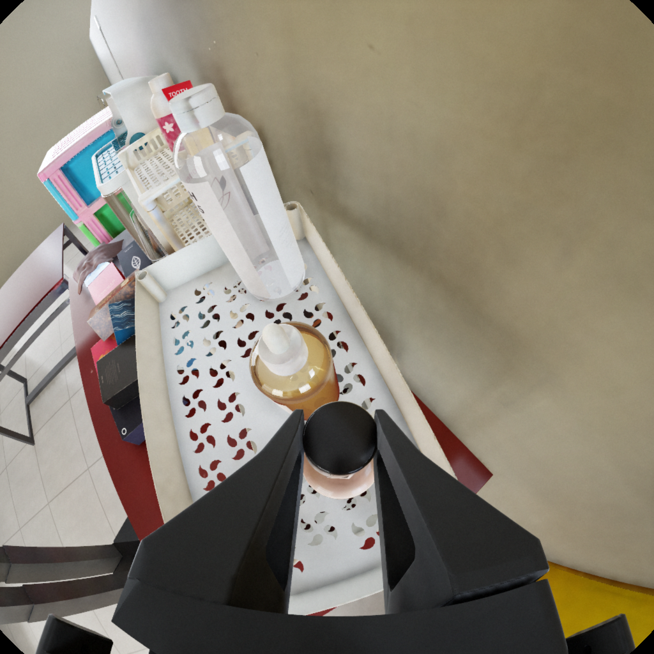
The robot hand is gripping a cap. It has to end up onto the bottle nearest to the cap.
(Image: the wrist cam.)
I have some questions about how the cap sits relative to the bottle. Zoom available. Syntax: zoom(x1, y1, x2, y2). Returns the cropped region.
zoom(280, 370, 390, 480)
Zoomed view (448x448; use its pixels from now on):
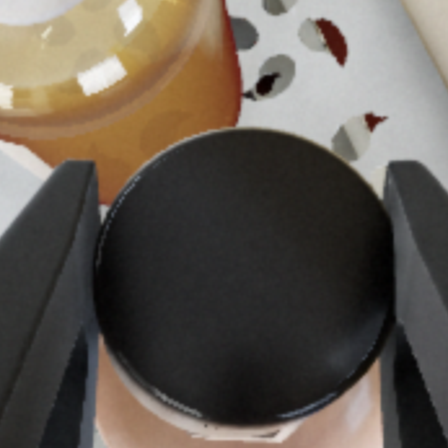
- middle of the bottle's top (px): [234, 342]
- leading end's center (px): [233, 306]
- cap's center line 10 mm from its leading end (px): [234, 292]
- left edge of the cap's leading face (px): [98, 305]
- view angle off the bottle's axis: 7°
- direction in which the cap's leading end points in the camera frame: [0.02, 0.49, 0.87]
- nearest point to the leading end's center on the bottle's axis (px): [228, 335]
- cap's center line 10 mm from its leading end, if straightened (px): [223, 293]
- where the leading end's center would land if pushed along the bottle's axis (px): [240, 313]

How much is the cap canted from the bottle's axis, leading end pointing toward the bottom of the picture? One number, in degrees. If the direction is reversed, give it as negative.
1

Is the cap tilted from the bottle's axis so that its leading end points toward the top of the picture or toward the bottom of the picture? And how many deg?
1° down

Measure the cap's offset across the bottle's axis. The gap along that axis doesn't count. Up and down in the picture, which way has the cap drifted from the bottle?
Up

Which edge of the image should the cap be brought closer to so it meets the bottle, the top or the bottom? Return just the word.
bottom

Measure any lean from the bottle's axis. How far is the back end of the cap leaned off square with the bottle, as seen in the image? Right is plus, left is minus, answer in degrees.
6°

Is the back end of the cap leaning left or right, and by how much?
Right, 6°
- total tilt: 6°
